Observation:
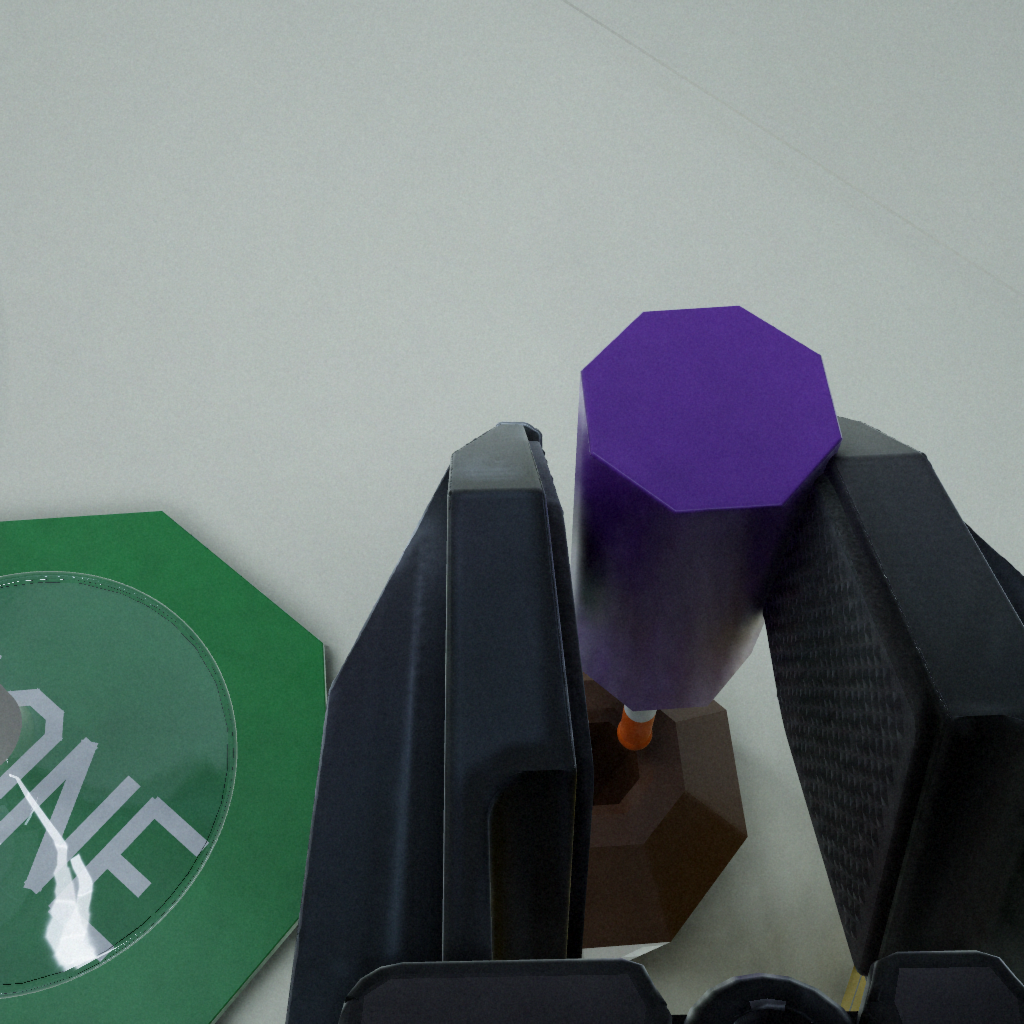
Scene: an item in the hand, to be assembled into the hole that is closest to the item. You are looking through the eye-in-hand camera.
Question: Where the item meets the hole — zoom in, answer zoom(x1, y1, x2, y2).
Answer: zoom(460, 620, 760, 920)
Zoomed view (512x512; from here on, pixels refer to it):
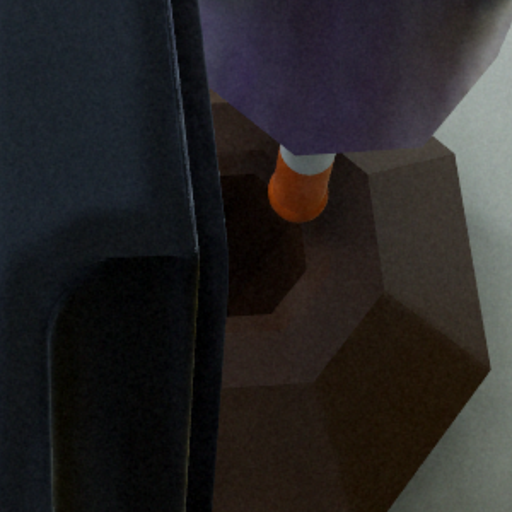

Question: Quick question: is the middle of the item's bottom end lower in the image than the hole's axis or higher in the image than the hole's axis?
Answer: Higher

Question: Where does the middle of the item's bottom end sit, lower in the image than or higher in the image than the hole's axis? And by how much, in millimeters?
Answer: Higher, 2.7 mm

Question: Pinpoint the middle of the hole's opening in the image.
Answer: (236, 239)

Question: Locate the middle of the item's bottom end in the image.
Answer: (295, 201)

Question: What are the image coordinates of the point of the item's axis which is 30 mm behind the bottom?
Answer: (329, 50)

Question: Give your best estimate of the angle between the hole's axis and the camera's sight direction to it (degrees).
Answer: 16°

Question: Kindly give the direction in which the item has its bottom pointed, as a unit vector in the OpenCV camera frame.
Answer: [0.02, 0.50, 0.87]

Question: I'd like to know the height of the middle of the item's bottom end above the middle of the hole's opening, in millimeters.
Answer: 1.4 mm

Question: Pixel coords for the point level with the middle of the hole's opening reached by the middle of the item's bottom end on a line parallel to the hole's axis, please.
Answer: (292, 206)
